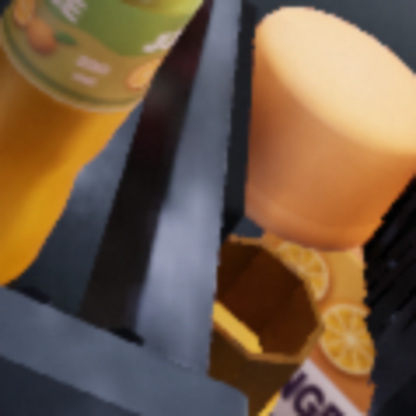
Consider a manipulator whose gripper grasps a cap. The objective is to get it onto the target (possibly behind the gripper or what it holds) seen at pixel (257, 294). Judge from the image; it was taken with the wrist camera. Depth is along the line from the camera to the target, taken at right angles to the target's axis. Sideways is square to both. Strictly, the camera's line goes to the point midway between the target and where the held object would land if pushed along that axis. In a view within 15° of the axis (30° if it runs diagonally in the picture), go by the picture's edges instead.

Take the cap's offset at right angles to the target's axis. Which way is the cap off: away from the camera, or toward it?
toward
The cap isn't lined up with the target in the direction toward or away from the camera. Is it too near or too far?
Too near
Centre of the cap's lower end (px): (285, 169)
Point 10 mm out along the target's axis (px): (290, 254)
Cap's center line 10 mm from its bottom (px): (321, 120)
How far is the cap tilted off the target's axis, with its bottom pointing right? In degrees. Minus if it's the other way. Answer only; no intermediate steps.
1.7
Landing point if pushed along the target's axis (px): (199, 279)
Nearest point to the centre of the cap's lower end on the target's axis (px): (345, 188)
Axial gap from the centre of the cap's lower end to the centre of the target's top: 26 mm
